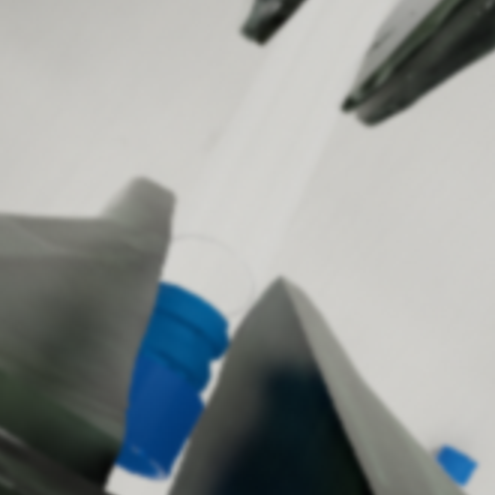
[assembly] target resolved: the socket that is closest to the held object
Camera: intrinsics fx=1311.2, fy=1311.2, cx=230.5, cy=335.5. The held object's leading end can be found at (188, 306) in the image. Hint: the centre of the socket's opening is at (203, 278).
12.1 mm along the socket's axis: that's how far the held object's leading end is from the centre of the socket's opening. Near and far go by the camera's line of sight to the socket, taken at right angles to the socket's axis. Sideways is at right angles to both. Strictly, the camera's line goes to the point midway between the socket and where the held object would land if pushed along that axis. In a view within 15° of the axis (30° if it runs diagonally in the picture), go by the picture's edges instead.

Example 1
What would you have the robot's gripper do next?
Tilt the held object's back end 24 degrees nearer to the camera, pivoting on its leading end. Move the held object 8 mm further from the camera. Then guide it straight in.
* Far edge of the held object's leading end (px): (181, 321)
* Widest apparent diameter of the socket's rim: 101 px
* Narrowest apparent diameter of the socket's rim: 70 px
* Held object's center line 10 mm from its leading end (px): (141, 390)
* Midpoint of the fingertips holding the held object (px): (142, 348)
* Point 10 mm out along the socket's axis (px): (173, 337)
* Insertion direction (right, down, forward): [0.31, -0.67, 0.67]
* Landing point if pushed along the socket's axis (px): (225, 233)
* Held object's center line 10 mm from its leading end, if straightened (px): (153, 374)
